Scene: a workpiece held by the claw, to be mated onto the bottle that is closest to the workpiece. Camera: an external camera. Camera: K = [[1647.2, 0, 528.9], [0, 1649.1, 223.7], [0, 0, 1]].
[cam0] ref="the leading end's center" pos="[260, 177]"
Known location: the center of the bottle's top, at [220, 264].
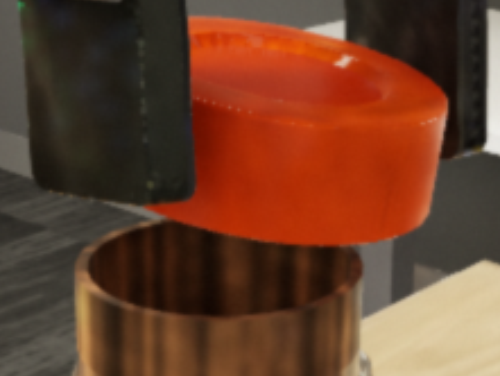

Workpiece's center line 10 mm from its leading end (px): [273, 105]
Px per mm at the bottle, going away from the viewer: 2.9
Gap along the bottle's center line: 12.2 mm
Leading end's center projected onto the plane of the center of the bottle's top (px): [259, 264]
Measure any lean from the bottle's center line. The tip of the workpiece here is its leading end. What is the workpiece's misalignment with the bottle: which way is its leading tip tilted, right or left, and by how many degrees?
Left, 9 degrees
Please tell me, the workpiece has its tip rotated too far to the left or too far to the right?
Too far to the left.
